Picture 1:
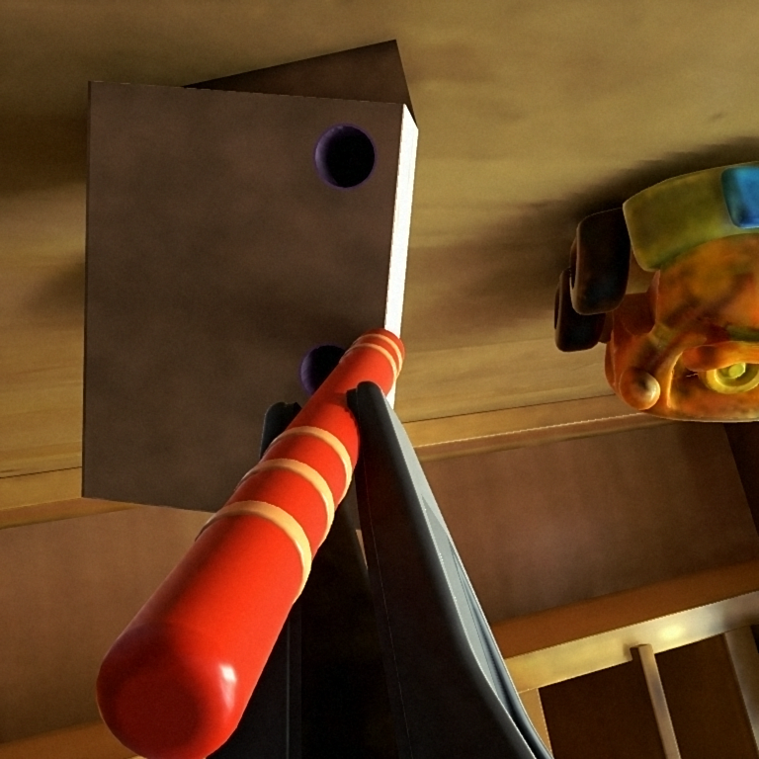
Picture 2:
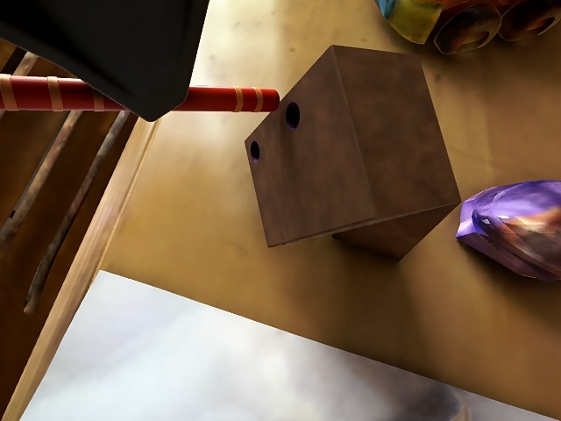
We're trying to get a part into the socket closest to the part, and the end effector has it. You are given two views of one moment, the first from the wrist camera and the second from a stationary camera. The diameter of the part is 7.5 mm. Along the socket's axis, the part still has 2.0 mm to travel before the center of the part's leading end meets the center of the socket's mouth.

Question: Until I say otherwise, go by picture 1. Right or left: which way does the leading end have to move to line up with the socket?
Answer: Left
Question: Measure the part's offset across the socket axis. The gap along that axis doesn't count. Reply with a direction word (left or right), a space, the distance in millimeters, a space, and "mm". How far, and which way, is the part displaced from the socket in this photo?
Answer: right 8 mm
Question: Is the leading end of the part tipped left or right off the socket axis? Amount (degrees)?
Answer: 1° right
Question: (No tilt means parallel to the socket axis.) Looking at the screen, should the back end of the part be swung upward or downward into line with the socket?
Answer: upward
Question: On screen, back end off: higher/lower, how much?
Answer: Lower, 3°
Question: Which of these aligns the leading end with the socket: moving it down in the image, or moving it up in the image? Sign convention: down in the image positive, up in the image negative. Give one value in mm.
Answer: 4
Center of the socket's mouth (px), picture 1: (328, 373)
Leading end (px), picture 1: (380, 350)
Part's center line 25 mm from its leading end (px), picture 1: (354, 393)
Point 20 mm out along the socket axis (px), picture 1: (303, 401)
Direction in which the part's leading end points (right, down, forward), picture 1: [0.12, -0.23, 0.97]
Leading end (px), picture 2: (275, 100)
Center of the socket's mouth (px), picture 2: (292, 116)
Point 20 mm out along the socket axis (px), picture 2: (233, 116)
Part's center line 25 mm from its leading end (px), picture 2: (202, 98)
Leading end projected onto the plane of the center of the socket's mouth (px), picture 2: (280, 100)
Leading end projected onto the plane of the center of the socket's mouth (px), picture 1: (381, 348)
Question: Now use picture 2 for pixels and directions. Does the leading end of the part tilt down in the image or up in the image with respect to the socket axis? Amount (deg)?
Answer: 0°
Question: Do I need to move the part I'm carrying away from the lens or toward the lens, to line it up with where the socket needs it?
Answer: I need to move it toward the lens.
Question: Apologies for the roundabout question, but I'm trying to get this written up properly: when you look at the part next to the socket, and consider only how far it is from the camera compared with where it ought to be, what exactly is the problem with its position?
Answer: It's too far from the camera
